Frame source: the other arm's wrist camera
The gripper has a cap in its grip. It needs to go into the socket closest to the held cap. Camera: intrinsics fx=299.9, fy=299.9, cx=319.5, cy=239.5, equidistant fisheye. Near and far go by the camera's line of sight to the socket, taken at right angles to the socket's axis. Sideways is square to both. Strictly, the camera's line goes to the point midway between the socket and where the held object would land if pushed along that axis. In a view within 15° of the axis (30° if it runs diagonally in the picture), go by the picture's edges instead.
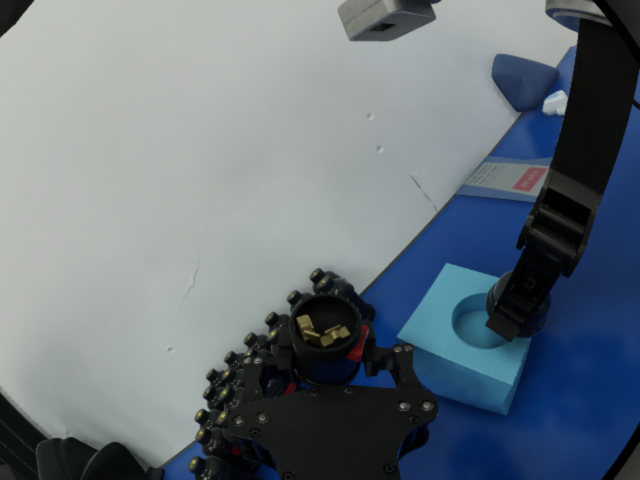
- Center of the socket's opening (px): (485, 319)
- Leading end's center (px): (514, 310)
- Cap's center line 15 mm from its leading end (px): (524, 293)
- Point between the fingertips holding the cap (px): (516, 302)
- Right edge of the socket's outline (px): (518, 326)
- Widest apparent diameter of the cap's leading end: 64 px
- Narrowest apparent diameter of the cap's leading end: 45 px
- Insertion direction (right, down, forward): [0.28, 0.79, 0.55]
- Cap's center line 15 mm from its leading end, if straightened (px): (519, 294)
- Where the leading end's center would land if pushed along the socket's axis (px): (513, 316)
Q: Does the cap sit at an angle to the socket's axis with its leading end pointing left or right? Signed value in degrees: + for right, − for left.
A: -14
